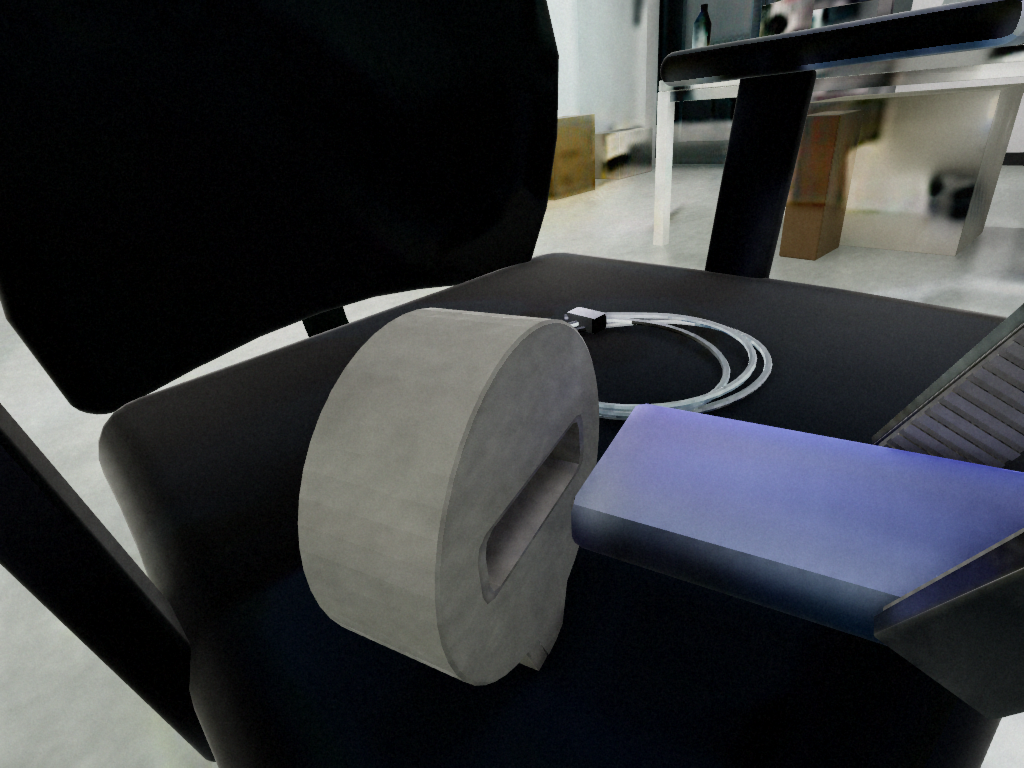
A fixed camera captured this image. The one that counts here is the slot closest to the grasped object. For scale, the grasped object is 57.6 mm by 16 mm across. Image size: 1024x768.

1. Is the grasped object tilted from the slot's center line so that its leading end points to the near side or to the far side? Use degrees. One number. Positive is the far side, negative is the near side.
0
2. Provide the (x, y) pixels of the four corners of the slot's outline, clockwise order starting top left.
(578, 416), (580, 465), (491, 599), (483, 541)
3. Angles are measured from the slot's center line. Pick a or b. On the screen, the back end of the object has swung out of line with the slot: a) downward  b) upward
a
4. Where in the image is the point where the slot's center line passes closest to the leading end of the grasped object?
(585, 508)
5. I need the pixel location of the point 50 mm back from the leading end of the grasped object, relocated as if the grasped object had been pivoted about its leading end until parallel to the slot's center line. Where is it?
(794, 505)
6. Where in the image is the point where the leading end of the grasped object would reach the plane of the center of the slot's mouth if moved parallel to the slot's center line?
(562, 455)
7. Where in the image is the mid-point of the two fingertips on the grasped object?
(912, 550)
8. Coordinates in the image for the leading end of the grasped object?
(605, 464)
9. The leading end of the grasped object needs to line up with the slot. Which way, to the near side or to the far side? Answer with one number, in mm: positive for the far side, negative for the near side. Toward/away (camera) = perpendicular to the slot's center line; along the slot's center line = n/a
-10.5
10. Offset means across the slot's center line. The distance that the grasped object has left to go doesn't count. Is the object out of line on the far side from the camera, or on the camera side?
On the far side from the camera, 10.5 mm.
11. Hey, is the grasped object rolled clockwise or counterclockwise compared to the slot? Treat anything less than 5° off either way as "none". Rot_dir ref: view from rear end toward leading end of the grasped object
none
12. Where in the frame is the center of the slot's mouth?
(540, 496)
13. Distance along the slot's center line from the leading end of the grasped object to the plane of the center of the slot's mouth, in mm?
13.5 mm
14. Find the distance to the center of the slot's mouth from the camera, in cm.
16.0 cm
